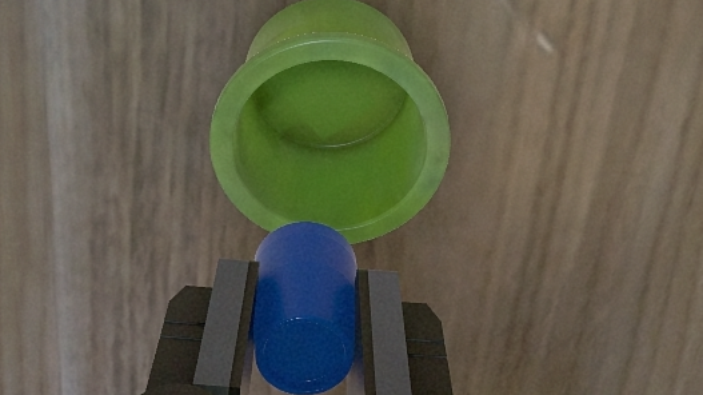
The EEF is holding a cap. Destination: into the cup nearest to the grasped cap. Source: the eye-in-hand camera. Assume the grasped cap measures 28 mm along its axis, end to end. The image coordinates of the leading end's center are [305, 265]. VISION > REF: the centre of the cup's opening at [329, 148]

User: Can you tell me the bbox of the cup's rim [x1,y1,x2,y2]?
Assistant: [232, 60, 427, 228]
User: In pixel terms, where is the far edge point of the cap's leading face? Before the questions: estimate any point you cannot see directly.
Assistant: [305, 307]
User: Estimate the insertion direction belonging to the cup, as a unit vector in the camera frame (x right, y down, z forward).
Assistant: [0.00, -0.56, 0.83]
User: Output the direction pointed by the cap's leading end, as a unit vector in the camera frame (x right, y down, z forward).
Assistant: [0.00, -0.49, 0.87]
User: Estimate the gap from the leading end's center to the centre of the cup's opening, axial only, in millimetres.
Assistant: 45
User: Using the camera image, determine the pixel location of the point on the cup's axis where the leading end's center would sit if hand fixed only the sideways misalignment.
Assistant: [330, 277]
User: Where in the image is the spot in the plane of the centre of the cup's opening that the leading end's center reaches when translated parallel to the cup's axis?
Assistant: [308, 137]
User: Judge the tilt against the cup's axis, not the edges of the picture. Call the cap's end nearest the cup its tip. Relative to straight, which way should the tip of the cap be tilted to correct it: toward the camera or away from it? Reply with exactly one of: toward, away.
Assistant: toward
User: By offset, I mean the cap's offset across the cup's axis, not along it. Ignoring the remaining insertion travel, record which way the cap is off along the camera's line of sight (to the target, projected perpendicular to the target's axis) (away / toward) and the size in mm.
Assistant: Toward, 3 mm
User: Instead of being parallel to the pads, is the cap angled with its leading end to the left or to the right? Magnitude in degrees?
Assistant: 1° left
